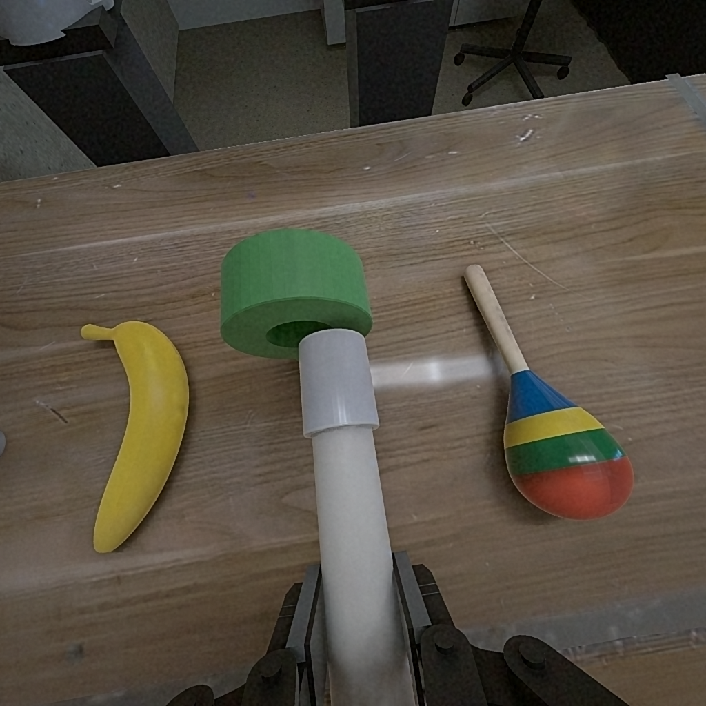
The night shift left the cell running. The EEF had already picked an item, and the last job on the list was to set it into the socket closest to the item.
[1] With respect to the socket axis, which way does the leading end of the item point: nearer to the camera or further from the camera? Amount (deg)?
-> further, 5°
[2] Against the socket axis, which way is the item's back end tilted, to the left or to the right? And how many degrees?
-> left, 1°
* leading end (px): (332, 344)
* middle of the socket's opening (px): (300, 335)
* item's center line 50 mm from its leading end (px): (343, 446)
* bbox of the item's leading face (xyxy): [298, 328, 364, 358]
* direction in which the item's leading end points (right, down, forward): [-0.13, -0.91, 0.40]
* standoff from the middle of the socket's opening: 6.8 mm
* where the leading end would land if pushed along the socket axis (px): (330, 332)
